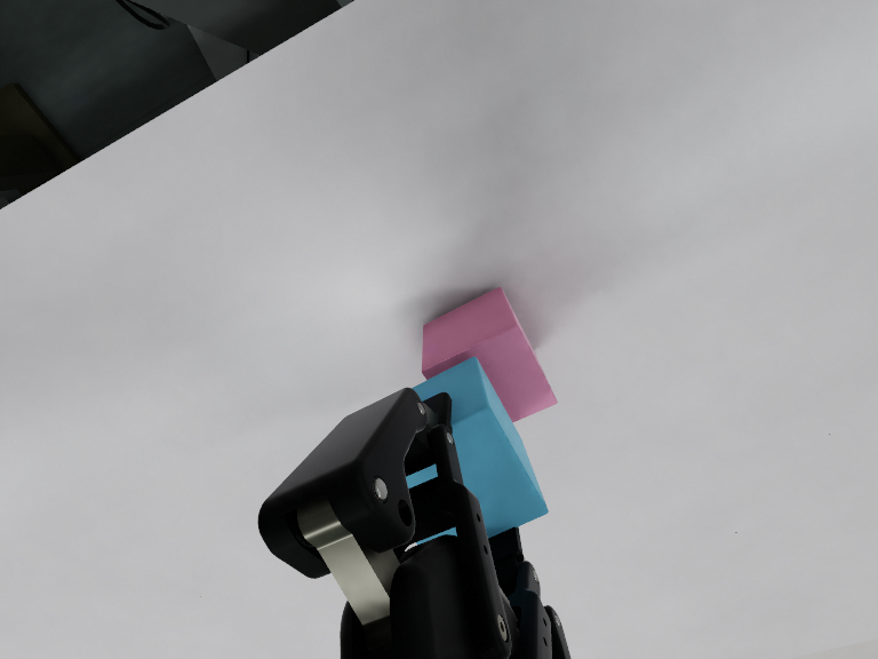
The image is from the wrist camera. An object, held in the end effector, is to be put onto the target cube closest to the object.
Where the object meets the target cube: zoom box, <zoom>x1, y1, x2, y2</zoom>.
<zoom>220, 140, 600, 520</zoom>
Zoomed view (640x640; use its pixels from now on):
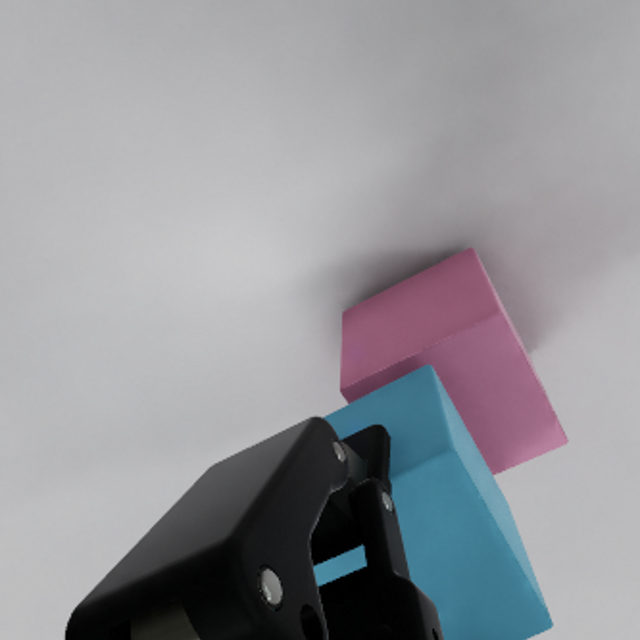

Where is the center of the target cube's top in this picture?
x=457, y=418

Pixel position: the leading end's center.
x=392, y=472

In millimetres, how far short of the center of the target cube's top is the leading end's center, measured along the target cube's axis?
10.3 mm

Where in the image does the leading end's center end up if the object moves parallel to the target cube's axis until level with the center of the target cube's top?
x=390, y=454

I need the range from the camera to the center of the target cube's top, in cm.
23.7 cm

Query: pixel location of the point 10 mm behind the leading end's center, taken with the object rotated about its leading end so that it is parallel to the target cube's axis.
x=393, y=492

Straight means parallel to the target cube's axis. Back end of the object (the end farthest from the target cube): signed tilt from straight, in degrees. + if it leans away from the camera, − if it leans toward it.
-11°

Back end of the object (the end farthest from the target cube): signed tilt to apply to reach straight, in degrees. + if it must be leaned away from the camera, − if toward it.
11°

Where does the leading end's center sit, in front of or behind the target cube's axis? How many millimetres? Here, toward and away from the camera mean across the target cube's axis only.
Behind, 11.4 mm

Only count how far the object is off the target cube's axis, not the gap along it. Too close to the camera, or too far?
Too far.

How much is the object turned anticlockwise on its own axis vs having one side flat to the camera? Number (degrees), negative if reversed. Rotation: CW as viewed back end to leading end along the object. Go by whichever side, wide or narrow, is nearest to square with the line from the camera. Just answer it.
24
